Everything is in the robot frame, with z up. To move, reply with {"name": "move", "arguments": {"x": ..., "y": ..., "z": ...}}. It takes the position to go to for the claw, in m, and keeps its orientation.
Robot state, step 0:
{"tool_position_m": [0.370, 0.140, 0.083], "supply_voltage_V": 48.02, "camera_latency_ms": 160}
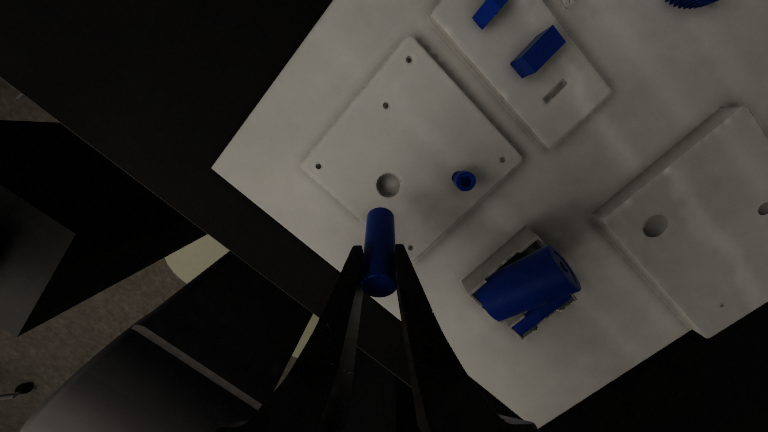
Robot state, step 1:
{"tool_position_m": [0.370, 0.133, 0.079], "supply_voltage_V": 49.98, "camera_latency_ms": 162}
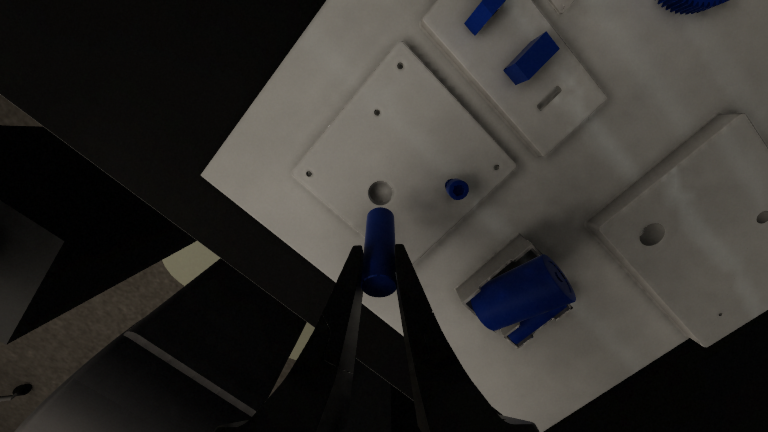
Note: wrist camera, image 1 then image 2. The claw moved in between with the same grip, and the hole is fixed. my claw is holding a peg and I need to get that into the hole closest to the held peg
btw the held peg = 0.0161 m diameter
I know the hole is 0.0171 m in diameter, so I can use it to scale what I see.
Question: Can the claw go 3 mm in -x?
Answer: {"name": "move", "arguments": {"x": 0.367, "y": 0.133, "z": 0.079}}
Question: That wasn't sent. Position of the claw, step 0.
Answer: [0.370, 0.140, 0.083]
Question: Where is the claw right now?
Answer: [0.370, 0.133, 0.079]
